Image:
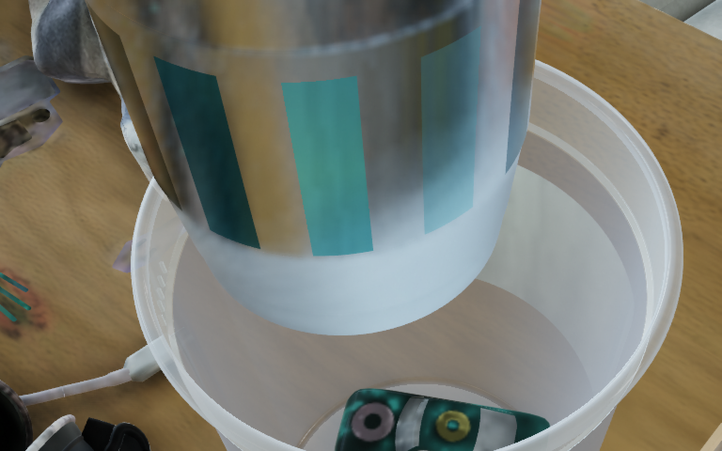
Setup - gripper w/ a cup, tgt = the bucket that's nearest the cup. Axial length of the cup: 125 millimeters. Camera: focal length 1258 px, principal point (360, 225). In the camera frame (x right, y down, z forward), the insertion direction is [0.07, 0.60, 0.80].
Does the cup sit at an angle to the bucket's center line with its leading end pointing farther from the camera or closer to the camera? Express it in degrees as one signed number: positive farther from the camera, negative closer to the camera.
-1
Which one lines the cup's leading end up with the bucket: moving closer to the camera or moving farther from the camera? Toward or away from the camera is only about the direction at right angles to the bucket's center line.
Closer
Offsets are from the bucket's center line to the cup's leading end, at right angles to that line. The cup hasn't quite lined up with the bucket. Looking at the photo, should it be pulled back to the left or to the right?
It should be pulled back to the right.
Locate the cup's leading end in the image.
(348, 211)
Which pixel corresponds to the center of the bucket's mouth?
(402, 226)
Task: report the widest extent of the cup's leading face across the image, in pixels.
302
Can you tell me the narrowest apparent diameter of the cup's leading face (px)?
234
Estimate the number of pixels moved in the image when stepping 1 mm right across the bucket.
4.7
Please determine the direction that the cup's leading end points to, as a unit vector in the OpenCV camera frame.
[0.06, 0.61, 0.79]
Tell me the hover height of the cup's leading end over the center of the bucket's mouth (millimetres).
2.1
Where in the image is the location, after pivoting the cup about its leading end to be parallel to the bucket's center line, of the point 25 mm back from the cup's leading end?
(338, 134)
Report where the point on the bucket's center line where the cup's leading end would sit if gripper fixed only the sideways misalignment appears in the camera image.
(402, 220)
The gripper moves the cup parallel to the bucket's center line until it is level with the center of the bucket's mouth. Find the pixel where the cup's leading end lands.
(349, 217)
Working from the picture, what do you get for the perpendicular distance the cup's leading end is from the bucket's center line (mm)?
11.7
